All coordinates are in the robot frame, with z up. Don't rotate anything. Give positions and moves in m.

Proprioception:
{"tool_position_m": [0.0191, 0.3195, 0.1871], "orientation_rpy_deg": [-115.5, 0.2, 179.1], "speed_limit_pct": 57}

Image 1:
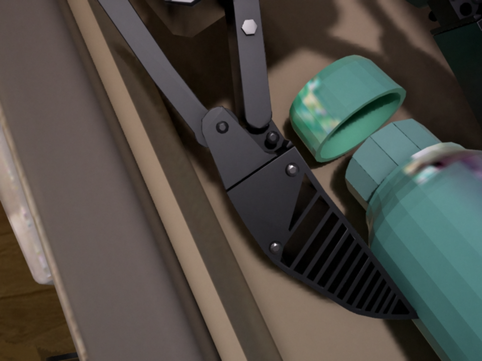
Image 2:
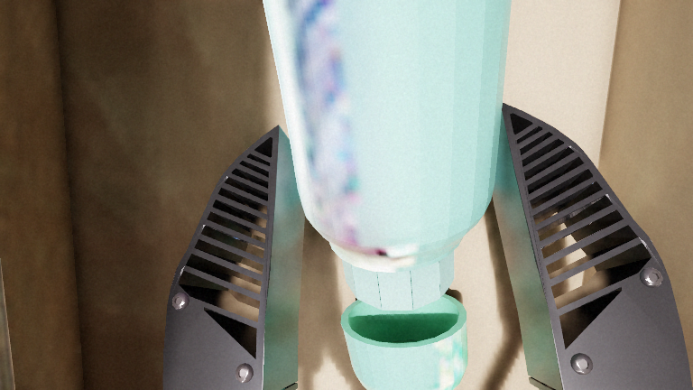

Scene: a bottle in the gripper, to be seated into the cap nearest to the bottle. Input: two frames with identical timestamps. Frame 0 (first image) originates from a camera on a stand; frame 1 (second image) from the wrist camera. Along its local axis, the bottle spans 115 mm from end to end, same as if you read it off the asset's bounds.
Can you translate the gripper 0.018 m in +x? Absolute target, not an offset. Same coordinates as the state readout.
[0.0371, 0.3195, 0.1871]
